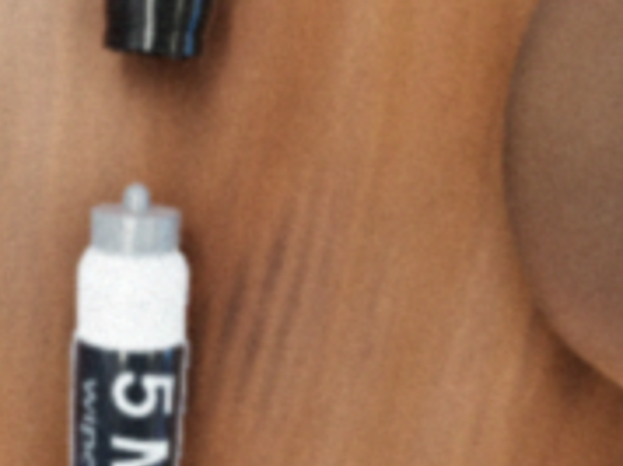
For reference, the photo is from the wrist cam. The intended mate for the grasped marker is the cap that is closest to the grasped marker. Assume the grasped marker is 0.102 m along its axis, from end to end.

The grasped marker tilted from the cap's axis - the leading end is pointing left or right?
left
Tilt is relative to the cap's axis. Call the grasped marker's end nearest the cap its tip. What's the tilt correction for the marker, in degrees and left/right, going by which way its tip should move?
4° right
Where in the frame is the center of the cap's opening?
(153, 54)
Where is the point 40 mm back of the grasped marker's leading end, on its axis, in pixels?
(126, 434)
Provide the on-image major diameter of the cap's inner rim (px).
93 px
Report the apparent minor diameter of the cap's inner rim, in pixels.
3 px
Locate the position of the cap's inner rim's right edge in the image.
(200, 60)
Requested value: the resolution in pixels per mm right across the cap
6.8
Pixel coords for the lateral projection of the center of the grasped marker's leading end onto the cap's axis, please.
(139, 181)
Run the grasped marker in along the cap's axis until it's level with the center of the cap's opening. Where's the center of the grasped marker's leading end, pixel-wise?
(151, 53)
